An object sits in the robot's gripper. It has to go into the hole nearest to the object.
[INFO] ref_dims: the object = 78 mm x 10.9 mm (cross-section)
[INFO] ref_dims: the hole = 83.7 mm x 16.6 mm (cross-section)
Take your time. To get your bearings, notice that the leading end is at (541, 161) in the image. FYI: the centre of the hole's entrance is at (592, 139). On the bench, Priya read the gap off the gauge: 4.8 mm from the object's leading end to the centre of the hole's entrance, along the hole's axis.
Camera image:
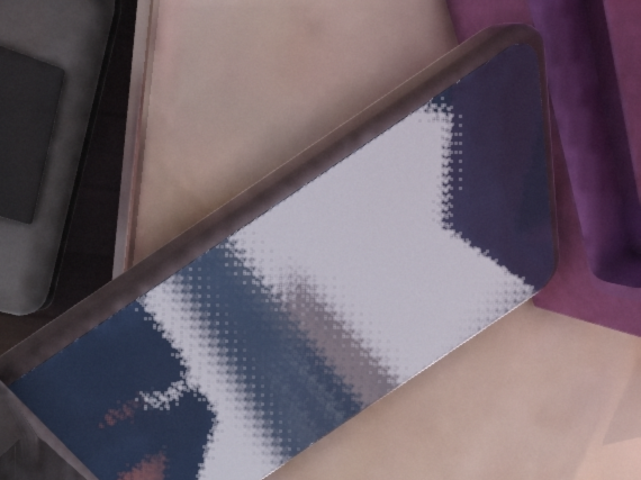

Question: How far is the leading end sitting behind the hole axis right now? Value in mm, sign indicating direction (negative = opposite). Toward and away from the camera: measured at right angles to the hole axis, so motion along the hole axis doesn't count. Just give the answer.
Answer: 11
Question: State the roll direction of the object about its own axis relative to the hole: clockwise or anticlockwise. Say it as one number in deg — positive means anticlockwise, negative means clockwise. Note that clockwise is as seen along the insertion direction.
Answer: -14
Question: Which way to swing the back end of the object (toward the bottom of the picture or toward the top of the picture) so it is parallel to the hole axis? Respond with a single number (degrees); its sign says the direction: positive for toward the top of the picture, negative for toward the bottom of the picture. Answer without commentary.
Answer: 3
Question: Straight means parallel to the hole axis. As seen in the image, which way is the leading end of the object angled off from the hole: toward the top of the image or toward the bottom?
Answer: top
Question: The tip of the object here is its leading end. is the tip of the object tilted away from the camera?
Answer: no
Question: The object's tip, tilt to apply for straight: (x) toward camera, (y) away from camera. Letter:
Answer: y
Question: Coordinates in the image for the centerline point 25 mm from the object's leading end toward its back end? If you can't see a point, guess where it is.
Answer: (462, 215)
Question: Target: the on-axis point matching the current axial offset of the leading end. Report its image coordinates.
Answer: (575, 149)
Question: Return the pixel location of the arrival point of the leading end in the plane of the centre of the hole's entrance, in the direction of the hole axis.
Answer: (556, 152)
